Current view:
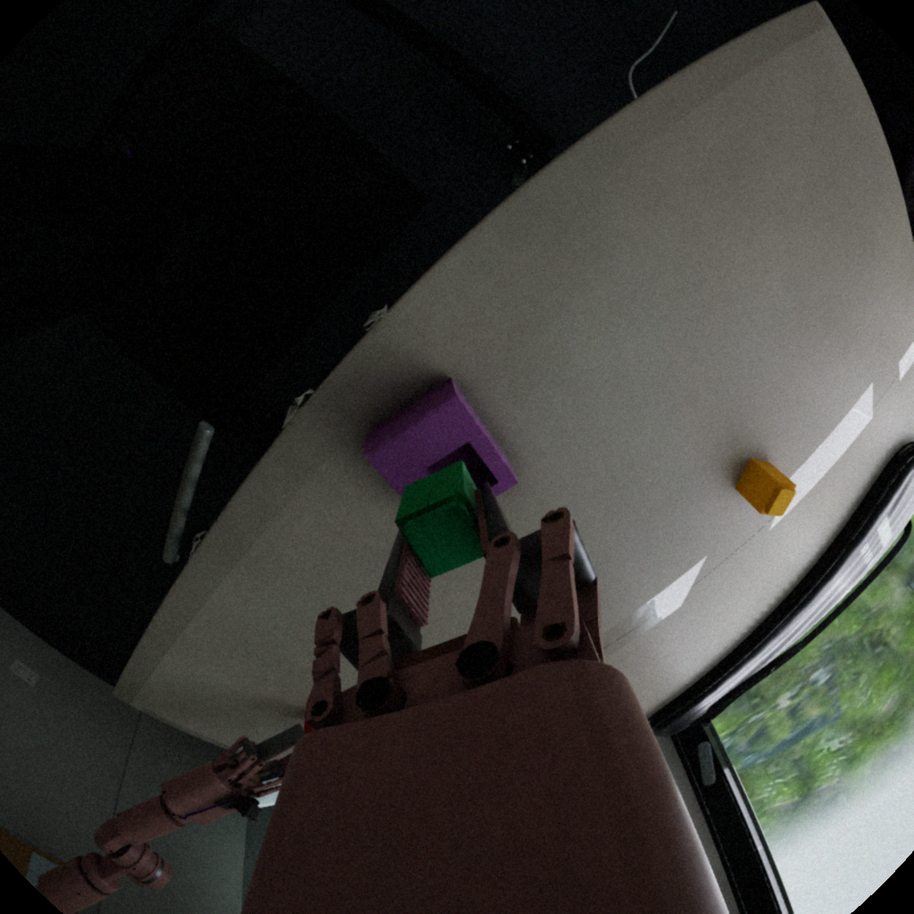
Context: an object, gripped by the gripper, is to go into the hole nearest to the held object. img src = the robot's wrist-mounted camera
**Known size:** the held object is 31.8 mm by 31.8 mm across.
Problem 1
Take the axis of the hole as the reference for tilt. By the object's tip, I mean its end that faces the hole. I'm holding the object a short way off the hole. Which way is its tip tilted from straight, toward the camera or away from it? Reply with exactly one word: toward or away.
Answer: away
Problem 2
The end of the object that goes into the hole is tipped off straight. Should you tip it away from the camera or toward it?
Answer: toward
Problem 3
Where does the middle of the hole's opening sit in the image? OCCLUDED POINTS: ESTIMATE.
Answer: (459, 478)
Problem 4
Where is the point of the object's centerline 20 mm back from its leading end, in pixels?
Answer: (446, 517)
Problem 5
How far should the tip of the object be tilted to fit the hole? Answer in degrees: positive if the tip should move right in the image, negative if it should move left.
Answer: -4°
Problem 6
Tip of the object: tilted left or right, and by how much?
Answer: Right by 4°
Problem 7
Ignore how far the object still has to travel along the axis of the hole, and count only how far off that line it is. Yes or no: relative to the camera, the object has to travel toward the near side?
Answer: No
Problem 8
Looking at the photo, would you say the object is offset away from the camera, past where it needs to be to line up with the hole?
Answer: No
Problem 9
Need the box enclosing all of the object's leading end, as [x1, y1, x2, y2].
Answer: [404, 459, 489, 537]
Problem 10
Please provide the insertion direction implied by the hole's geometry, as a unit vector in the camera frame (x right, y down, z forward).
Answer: [-0.12, -0.50, 0.86]
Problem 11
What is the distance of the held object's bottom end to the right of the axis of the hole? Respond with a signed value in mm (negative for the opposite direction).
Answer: -8.6
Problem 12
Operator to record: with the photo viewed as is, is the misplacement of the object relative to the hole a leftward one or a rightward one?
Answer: Leftward
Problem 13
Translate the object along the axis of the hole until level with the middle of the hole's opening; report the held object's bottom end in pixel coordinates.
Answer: (442, 468)
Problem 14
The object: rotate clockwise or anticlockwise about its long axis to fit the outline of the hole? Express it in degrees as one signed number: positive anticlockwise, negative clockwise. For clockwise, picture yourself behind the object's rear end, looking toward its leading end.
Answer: 8
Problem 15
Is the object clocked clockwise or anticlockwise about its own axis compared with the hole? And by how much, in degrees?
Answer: 8° clockwise
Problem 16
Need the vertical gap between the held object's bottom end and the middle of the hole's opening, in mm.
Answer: 29.8
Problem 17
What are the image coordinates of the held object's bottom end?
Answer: (447, 500)
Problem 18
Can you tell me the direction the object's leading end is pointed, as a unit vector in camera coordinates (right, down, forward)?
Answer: [0.00, -0.30, 0.95]
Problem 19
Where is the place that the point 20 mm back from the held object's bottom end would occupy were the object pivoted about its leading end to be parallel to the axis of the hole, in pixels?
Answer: (451, 525)
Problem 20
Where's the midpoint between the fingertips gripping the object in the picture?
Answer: (452, 521)
